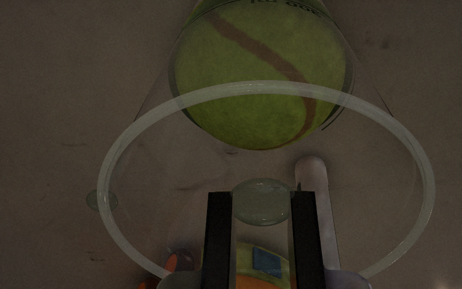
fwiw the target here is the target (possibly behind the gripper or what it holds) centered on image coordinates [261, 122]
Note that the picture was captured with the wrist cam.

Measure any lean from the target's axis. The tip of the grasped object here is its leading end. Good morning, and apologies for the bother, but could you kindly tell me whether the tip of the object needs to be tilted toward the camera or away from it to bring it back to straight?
Away
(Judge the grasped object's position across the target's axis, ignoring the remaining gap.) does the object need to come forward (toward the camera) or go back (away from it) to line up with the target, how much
forward, 1.5 mm
